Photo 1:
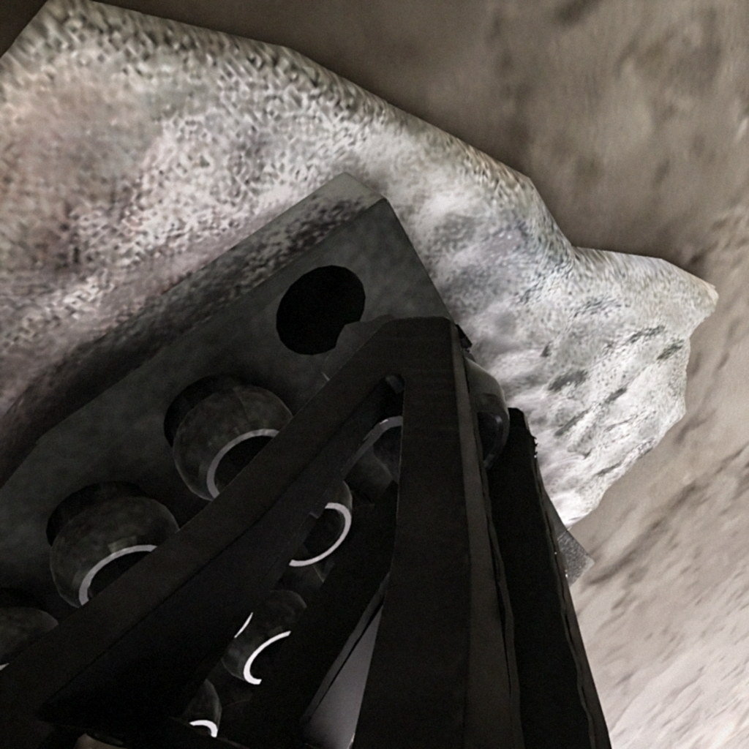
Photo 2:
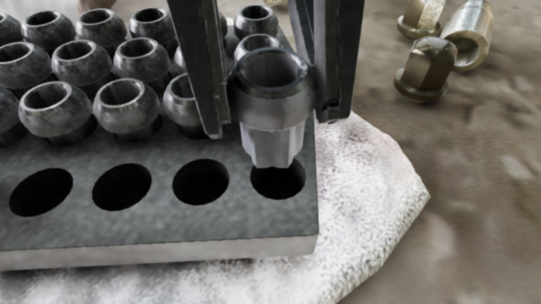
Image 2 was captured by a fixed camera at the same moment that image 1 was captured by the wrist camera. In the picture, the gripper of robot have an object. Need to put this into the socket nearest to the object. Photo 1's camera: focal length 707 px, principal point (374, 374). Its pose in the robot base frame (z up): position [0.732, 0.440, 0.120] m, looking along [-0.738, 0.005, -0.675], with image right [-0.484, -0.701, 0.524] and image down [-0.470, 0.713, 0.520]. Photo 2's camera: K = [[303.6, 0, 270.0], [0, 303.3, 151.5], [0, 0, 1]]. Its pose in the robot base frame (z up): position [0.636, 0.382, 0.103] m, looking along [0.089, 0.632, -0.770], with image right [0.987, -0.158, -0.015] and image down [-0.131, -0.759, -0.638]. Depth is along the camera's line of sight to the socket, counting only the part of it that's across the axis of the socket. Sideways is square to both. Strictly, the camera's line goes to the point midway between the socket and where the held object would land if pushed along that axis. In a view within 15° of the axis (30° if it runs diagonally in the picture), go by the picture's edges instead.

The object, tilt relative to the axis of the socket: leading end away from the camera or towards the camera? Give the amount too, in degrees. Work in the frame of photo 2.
Away, 2°
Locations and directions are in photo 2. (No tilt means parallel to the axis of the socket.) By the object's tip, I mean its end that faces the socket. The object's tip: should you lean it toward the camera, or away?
toward
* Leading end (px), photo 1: (363, 356)
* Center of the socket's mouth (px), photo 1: (321, 311)
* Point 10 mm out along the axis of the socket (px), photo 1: (348, 337)
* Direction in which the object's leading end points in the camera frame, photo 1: [-0.54, -0.50, 0.67]
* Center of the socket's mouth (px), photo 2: (278, 175)
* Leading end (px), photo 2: (272, 147)
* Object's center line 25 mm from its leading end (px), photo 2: (271, 79)
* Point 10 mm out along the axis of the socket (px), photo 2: (278, 156)
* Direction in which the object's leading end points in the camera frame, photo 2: [0.01, 0.62, 0.79]
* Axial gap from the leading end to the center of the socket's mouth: 14.1 mm
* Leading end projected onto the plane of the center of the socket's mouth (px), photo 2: (272, 175)
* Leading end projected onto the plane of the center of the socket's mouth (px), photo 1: (324, 318)
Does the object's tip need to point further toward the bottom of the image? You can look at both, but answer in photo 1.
No
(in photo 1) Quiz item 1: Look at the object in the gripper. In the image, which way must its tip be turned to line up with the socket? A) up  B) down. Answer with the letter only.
A
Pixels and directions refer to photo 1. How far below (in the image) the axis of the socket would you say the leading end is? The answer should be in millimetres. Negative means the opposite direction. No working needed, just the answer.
0.5
